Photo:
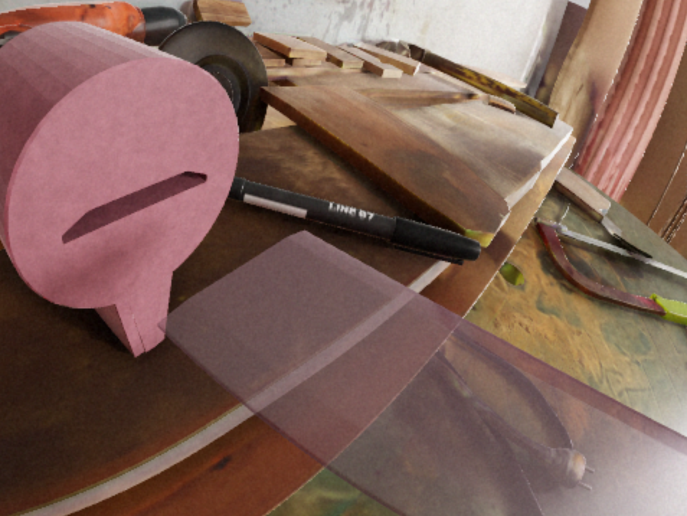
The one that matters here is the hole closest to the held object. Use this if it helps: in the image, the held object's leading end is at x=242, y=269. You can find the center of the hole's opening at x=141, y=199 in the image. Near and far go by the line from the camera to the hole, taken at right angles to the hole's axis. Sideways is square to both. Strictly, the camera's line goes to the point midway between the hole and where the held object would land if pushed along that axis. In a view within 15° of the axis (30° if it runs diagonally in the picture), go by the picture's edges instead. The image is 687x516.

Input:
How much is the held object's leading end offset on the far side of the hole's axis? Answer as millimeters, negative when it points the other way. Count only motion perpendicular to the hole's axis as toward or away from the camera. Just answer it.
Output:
-2.8
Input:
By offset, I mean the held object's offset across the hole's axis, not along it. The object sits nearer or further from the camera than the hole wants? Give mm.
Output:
Nearer, 2.8 mm.
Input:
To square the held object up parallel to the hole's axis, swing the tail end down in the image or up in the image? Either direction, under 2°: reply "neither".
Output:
down
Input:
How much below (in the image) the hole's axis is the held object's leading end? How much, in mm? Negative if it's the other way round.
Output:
-2.0
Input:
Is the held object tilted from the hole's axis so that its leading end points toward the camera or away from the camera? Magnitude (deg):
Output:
away, 5°
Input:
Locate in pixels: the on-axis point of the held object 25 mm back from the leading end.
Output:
x=370, y=354
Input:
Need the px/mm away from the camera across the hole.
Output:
3.2
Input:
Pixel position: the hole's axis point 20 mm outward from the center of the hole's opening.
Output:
x=202, y=252
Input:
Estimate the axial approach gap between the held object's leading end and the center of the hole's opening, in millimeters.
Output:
29.7 mm
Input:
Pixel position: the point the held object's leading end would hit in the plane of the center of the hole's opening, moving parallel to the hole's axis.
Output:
x=140, y=186
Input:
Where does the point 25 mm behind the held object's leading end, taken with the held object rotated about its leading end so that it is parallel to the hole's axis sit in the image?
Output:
x=367, y=361
